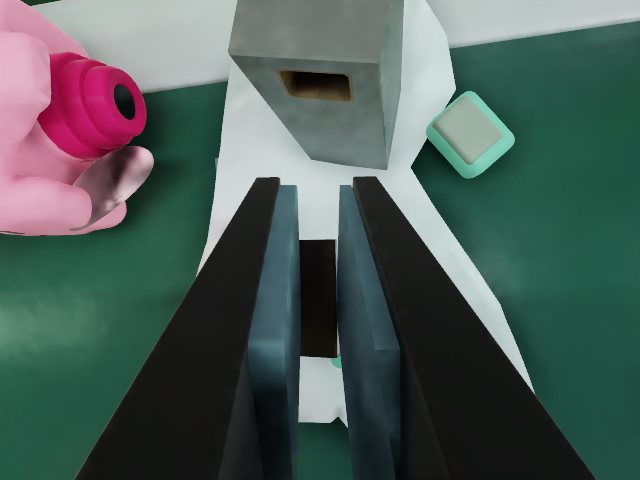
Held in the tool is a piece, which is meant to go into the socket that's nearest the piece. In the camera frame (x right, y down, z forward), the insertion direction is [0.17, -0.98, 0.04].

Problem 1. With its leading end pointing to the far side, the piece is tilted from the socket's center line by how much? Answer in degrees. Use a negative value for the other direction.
-1

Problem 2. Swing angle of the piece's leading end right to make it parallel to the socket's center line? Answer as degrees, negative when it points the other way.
11

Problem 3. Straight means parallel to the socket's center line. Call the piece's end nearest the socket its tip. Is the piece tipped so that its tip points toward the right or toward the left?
Its tip points toward the left.

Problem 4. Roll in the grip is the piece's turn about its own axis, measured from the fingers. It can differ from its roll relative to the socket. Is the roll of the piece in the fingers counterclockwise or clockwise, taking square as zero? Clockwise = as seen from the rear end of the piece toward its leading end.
counterclockwise

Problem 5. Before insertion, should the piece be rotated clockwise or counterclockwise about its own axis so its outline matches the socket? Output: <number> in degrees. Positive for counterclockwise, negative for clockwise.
-1

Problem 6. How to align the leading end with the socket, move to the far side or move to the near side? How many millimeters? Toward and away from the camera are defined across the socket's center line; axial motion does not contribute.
1 mm to the near side
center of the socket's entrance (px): (316, 86)
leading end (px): (315, 239)
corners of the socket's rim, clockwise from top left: (274, 69), (347, 74), (354, 101), (290, 96)
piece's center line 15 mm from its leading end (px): (316, 313)
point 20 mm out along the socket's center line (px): (299, 182)
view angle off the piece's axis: 89°
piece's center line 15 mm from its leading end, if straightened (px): (302, 313)
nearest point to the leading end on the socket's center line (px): (289, 235)
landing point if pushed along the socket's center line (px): (341, 92)
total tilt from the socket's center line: 11°
